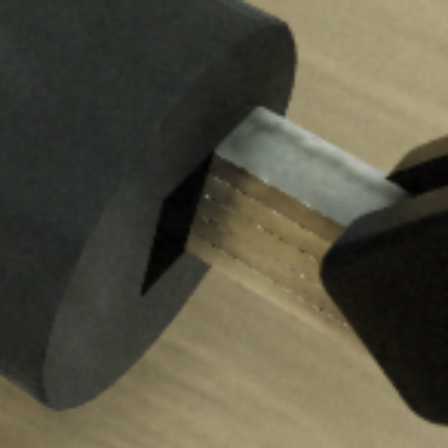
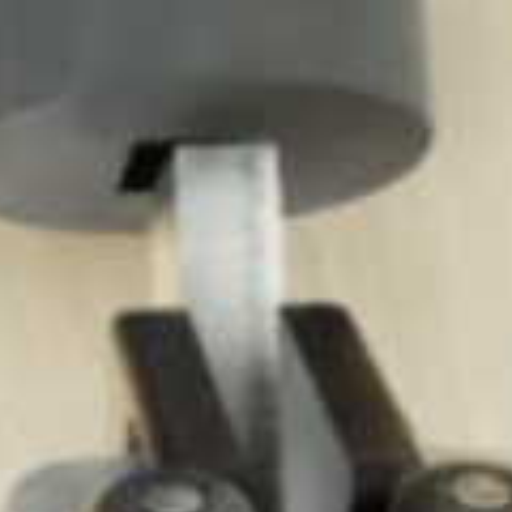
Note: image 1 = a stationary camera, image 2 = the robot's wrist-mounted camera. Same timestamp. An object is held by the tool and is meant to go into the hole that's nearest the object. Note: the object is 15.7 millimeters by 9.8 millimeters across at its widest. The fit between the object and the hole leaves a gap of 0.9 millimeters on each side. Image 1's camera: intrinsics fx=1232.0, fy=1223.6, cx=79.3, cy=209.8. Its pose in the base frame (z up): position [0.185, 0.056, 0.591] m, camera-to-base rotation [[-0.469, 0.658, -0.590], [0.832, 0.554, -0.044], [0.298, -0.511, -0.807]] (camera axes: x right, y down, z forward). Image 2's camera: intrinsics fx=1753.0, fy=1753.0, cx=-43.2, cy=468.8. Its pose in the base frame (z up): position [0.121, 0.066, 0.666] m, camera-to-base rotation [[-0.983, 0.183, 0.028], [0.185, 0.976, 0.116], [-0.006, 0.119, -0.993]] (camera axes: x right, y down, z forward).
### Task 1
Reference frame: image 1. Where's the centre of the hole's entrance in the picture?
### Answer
(178, 223)
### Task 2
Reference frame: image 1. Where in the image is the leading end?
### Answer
(219, 177)
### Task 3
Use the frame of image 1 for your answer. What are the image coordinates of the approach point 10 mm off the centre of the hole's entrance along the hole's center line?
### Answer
(251, 267)
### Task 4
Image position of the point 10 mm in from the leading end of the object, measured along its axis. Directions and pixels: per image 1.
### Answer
(296, 221)
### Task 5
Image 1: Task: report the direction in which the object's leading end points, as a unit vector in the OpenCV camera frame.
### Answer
[-0.80, -0.49, 0.34]
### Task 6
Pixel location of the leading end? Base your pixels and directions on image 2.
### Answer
(209, 166)
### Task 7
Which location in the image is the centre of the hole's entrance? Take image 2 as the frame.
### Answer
(180, 167)
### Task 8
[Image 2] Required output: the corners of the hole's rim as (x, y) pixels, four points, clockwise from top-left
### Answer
(135, 140), (251, 138), (220, 191), (115, 193)
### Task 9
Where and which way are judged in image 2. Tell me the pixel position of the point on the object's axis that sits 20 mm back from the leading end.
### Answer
(219, 362)
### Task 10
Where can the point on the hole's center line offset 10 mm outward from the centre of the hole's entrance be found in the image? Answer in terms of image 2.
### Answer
(184, 259)
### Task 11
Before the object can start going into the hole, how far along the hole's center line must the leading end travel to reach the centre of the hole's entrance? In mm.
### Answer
3 mm
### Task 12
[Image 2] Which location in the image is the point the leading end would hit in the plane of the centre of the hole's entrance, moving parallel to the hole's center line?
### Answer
(208, 140)
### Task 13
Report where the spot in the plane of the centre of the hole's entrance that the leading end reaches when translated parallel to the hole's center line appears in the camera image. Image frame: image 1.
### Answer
(199, 165)
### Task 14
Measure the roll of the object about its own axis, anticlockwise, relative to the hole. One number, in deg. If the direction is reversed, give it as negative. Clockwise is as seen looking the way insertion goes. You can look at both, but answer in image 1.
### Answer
-1.3
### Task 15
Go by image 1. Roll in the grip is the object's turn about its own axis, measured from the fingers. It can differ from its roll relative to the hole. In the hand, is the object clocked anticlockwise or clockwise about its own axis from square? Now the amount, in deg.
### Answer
Clockwise, 2.2°
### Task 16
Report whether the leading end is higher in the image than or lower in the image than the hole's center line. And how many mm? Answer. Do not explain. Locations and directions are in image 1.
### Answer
Higher, 7 mm
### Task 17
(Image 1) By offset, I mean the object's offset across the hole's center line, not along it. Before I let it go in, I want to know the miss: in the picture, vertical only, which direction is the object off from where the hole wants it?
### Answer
Up
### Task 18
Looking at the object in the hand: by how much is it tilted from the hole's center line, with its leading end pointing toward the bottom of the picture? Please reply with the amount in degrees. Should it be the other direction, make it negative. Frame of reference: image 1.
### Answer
-0.1
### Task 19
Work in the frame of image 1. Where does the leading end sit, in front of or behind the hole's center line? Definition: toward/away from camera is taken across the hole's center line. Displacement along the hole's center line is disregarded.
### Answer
In front
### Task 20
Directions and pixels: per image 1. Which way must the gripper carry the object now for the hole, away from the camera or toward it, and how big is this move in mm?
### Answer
Away from the camera, 5 mm.
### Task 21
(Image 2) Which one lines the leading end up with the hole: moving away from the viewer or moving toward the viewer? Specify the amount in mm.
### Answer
Away, 8 mm
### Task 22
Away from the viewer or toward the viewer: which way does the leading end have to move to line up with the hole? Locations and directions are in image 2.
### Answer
Away
